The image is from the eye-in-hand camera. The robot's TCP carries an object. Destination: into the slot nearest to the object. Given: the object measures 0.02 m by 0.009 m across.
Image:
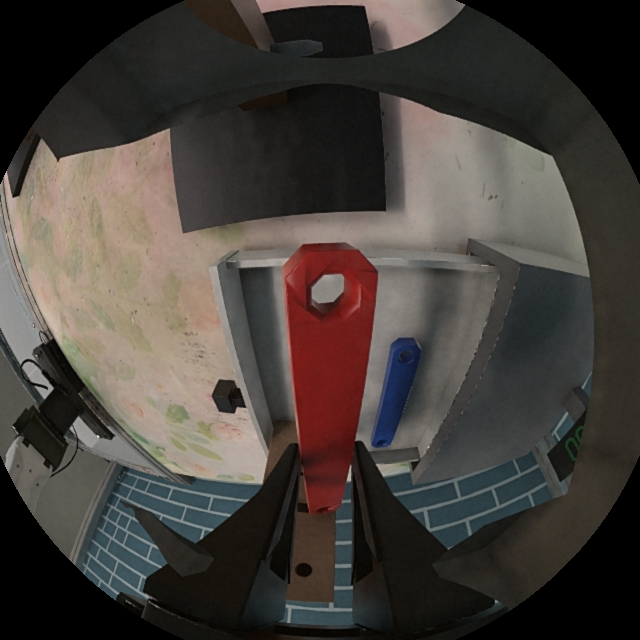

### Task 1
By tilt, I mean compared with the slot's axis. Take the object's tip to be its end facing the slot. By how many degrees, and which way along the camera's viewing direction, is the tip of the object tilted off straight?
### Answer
1.6° toward the camera
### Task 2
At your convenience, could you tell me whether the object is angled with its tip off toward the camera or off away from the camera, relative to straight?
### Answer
Toward
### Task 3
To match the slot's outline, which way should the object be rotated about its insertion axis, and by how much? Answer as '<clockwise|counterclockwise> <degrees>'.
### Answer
clockwise 15.0
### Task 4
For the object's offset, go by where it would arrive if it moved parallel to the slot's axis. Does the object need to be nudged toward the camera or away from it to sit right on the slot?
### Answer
Away from it
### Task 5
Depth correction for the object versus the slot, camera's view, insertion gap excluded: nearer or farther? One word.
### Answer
farther
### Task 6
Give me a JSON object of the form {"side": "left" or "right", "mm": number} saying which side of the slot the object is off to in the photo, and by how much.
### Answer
{"side": "right", "mm": 10}
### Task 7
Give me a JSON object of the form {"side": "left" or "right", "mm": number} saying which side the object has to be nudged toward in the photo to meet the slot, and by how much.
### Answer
{"side": "left", "mm": 10}
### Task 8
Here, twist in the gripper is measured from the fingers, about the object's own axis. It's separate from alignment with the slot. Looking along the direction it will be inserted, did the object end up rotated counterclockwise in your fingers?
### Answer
Yes
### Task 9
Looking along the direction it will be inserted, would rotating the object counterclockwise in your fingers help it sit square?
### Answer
No
